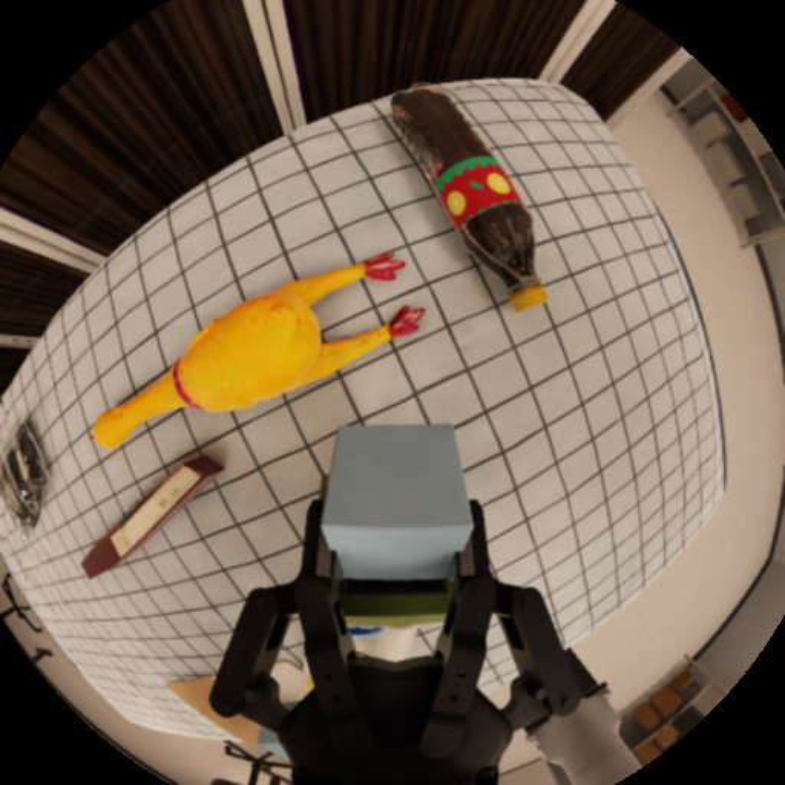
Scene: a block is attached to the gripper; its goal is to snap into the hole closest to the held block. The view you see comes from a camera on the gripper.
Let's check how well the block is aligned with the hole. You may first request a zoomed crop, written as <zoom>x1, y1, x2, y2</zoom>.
<zoom>280, 440, 490, 650</zoom>
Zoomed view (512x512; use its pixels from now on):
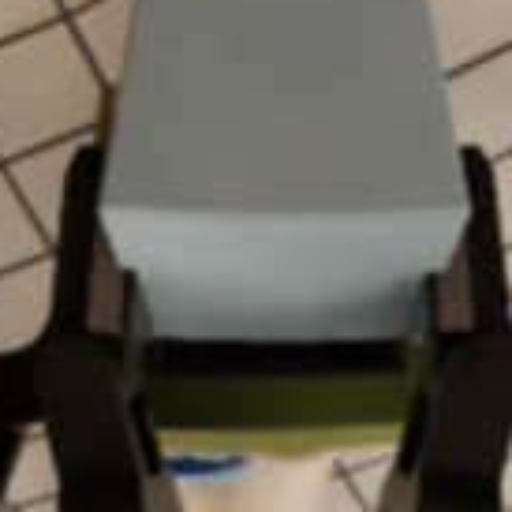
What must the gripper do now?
Tilt the block's back end 4 deg right, pivoting on its leading end. Move the block 3.5 mm away from the camera. Then push it straight in.
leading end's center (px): [279, 227]
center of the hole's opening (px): [273, 264]
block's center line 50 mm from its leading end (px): [281, 75]
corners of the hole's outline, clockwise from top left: [166, 168], [370, 171], [396, 363], [156, 366]
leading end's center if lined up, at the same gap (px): [283, 213]
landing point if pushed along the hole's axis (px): [270, 277]
